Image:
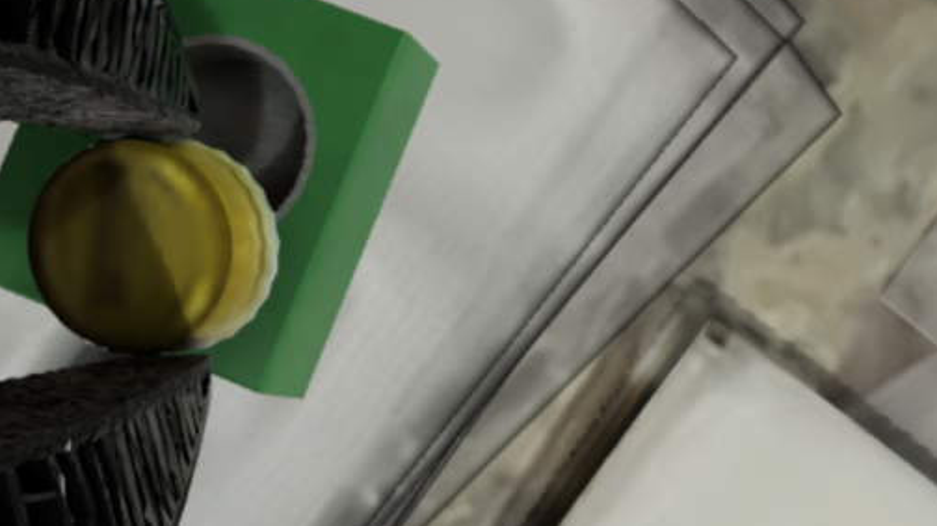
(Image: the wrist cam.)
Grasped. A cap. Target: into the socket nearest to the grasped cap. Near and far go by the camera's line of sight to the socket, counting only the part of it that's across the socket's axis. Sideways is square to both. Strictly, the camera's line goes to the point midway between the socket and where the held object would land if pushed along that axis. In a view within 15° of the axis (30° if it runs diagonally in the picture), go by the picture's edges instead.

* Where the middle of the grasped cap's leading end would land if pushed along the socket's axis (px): (221, 260)
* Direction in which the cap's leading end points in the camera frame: [0.08, -0.07, 0.99]
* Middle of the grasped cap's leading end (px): (176, 245)
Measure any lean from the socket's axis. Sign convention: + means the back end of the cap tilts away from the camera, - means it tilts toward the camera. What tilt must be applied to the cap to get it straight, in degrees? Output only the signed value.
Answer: +3.6
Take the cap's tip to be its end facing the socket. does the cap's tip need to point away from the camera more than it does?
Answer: no
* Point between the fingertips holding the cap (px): (172, 245)
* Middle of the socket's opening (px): (208, 141)
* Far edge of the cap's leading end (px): (80, 206)
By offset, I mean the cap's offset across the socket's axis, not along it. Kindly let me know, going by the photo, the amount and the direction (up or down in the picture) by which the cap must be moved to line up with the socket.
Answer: Up, 15 mm
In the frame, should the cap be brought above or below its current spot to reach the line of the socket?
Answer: Above
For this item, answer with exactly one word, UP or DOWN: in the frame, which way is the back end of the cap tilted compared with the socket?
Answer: DOWN
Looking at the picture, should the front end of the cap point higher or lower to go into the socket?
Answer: lower
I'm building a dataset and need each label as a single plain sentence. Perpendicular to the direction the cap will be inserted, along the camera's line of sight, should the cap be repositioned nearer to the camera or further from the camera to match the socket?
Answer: It should be repositioned further from the camera.
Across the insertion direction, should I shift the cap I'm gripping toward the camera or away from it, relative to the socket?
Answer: I should shift it away from the camera.
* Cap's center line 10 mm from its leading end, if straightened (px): (141, 234)
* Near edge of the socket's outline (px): (298, 178)
